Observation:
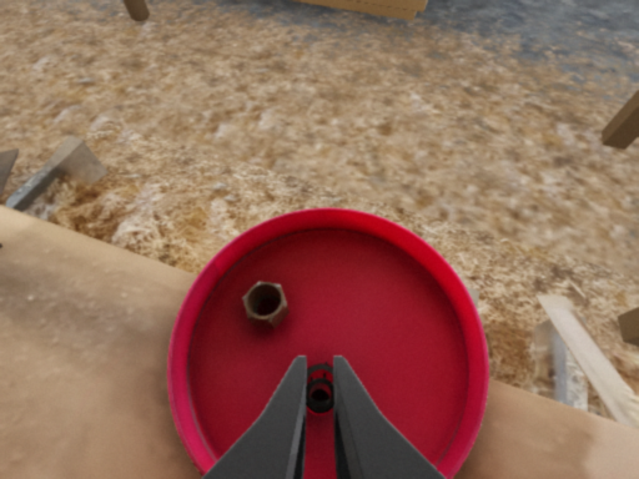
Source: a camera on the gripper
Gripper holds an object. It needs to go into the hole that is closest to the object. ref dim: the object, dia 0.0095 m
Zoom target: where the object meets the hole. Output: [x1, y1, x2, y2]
[250, 349, 380, 479]
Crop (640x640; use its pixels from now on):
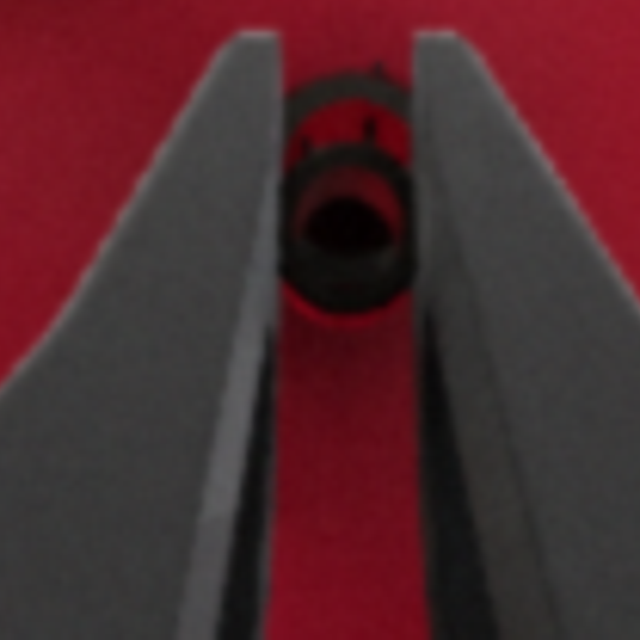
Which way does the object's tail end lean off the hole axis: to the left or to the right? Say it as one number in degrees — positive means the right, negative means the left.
1
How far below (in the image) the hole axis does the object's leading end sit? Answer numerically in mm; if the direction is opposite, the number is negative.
4.9
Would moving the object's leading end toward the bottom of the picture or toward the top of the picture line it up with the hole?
up
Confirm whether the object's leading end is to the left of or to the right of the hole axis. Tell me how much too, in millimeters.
0.5 mm left
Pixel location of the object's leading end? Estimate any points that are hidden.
[346, 248]
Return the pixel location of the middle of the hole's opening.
[353, 176]
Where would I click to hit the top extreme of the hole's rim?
[353, 99]
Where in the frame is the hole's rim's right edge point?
[426, 176]
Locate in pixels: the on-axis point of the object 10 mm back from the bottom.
[347, 234]
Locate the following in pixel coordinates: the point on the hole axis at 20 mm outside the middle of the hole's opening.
[349, 128]
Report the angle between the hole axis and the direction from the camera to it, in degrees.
8
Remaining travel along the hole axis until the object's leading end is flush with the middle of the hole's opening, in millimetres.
Hard to tell when looking along the axis: roughly 0 to 12 mm. A side view would help.
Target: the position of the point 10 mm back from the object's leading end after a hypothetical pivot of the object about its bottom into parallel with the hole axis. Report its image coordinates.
[343, 231]
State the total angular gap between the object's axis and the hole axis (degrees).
2
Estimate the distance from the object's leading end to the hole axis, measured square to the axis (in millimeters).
4.9
